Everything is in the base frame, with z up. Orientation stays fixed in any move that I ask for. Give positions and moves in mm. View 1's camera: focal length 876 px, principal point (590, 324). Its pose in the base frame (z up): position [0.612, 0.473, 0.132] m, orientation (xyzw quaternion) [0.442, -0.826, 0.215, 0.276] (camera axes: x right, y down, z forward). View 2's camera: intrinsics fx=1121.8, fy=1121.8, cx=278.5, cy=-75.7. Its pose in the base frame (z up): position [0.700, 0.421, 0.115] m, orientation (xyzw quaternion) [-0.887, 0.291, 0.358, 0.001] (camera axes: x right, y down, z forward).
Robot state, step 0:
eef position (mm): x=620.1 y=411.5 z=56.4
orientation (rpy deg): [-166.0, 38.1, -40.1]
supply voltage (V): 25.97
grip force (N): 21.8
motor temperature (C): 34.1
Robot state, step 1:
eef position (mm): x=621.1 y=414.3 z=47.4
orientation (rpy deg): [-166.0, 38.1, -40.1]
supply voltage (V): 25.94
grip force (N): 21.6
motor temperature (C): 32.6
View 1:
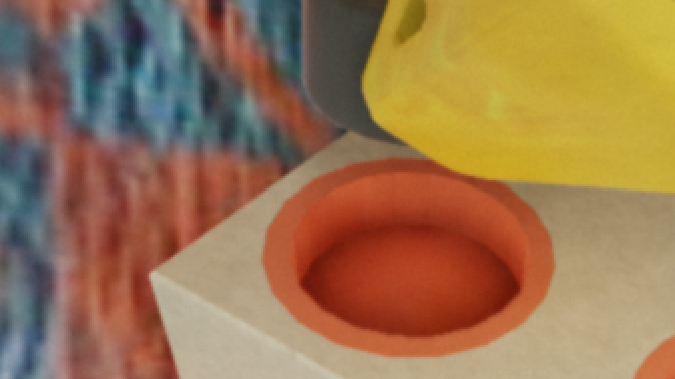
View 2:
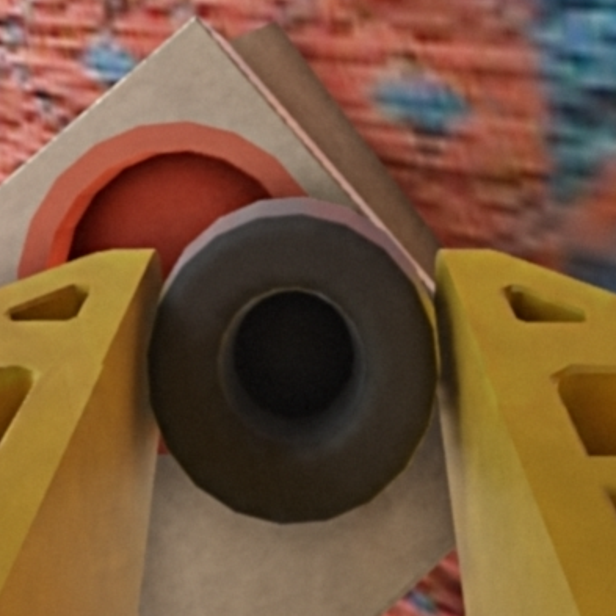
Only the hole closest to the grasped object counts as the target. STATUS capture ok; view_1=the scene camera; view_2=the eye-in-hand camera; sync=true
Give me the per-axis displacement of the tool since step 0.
x=1.0 y=2.8 z=-9.0
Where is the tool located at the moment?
x=621.1 y=414.3 z=47.4
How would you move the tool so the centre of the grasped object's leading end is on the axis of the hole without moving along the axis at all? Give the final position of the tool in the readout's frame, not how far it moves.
x=614.3 y=424.3 z=53.8
